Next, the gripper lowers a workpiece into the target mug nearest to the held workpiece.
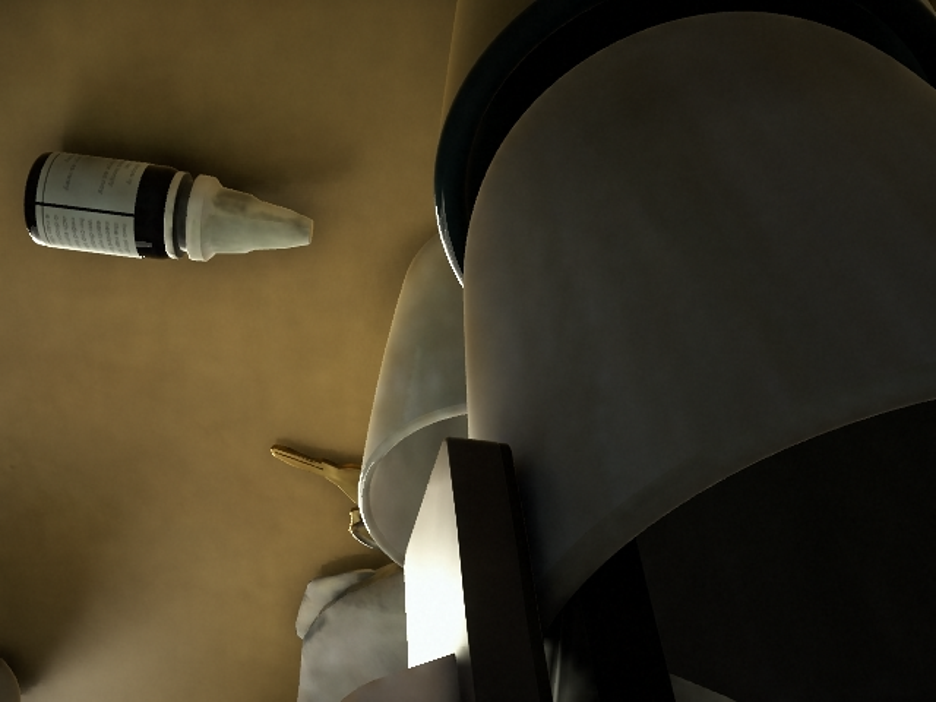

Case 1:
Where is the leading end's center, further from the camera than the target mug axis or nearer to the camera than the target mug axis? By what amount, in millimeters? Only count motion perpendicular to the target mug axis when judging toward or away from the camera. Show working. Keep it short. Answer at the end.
Leading end at (695, 230), target mug at (697, 208)
Gap along the axis ≈ 14.9 mm
Pushed straight in, it lands at (686, 181)
Its miss has a component of 29.1 px nearer to the camera
Scale that way ≈ 4.71 px/mm
Offset = 29.1 / 4.71 = 6.2 mm
Answer: Nearer, 6.2 mm
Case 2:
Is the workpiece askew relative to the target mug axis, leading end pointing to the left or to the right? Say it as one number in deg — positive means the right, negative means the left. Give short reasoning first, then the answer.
Leading end at (695, 230)
50 mm back along its center line: (800, 445)
If it were straight, that would be at (735, 455)
The difference has a component of 65.6 px to the right
At about 8.06 px/mm, that's 65.6 / 8.06 = 8.1 mm
Its tail end leans asin(8.1 / 50) = 9° that way, so its leading end points to the left
Answer: -9
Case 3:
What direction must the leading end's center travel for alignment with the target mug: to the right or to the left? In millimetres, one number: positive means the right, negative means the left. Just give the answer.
1.0
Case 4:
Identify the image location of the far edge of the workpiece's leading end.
(724, 388)
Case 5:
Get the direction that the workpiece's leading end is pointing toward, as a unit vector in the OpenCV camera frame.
[-0.10, -0.64, 0.76]
